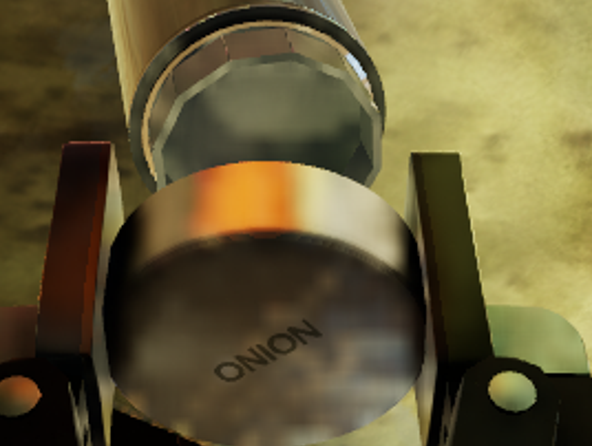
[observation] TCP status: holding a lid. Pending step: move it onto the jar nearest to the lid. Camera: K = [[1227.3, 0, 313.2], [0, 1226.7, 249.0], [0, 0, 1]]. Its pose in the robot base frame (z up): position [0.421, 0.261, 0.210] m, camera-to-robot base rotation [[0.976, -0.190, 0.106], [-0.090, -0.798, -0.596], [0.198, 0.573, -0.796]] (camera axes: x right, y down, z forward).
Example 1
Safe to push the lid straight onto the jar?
No. Tilt the lid's rear end 11.3 degrees right and 5.6 degrees towards the camera, pivoting on its leading end. Shift the lid 5.9 mm right and 1.5 mm away from the camera. Then push it straight on.
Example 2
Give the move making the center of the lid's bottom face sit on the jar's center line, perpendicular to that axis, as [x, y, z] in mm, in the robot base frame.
[6.1, -0.8, 0.0]
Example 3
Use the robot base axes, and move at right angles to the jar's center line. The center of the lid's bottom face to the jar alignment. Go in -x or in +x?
+x
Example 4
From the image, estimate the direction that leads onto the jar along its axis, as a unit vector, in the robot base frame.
[0.00, 0.00, -1.00]
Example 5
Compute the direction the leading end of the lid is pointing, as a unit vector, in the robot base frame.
[0.18, 0.12, -0.98]
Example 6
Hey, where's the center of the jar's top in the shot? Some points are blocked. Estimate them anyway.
(270, 159)
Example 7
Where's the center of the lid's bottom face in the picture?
(265, 282)
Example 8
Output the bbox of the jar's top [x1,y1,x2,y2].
[152, 52, 382, 254]
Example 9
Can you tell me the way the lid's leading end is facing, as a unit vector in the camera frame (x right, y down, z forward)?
[-0.03, -0.69, 0.72]
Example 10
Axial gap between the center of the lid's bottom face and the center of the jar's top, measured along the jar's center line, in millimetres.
32.1 mm
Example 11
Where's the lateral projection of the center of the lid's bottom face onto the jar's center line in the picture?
(309, 278)
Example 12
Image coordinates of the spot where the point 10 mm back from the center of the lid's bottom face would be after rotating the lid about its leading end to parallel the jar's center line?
(278, 327)
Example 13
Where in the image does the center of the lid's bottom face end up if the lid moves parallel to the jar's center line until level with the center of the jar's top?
(231, 162)
